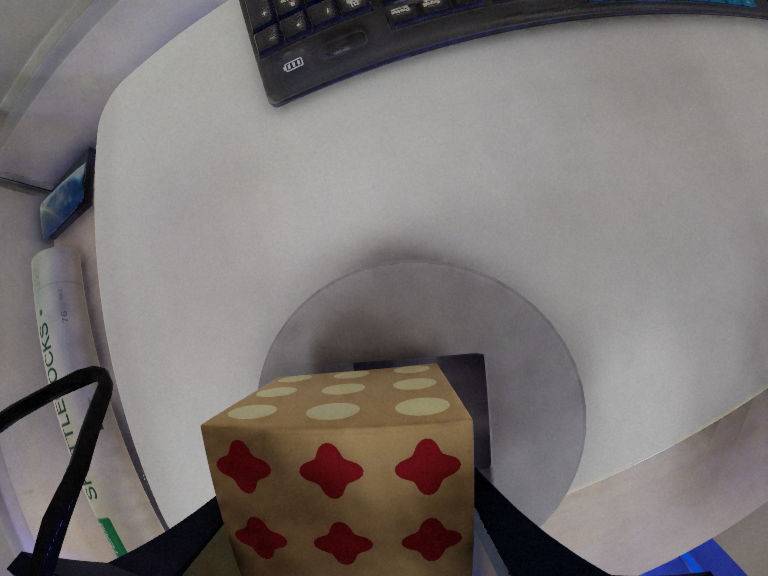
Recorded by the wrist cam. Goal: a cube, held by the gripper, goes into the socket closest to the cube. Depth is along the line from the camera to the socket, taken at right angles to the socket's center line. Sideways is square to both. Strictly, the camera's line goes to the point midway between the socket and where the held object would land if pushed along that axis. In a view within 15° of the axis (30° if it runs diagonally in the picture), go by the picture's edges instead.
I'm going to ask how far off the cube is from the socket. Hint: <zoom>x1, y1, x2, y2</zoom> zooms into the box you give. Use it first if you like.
<zoom>170, 126, 620, 576</zoom>
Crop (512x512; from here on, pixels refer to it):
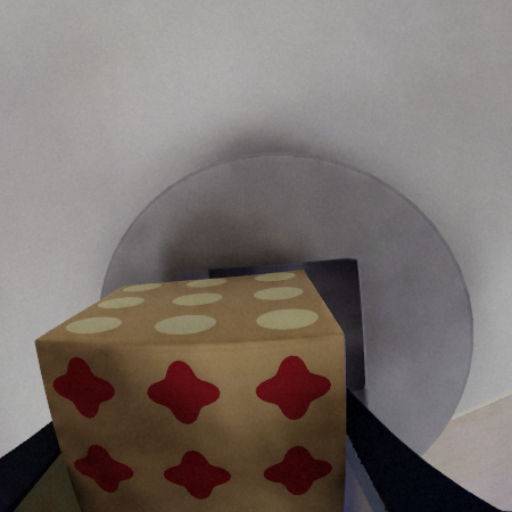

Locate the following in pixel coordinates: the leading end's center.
(221, 362)

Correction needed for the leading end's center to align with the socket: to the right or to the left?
Right

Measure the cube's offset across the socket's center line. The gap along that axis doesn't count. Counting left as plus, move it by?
-12.2 mm

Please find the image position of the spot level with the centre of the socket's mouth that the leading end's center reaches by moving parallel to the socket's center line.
(226, 356)

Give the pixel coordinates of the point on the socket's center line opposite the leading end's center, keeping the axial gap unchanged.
(268, 363)

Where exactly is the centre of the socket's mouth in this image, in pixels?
(271, 356)

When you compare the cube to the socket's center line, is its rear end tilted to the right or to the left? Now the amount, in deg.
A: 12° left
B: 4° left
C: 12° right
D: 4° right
C

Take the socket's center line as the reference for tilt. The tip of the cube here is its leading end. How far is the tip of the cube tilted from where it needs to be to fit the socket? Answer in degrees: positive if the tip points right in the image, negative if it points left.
-12°

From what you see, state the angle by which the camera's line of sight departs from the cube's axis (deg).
24

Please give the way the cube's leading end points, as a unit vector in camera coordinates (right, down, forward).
[0.03, 0.03, 1.00]

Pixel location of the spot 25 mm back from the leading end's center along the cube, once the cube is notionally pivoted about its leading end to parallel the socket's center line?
(193, 395)

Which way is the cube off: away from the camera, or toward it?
away
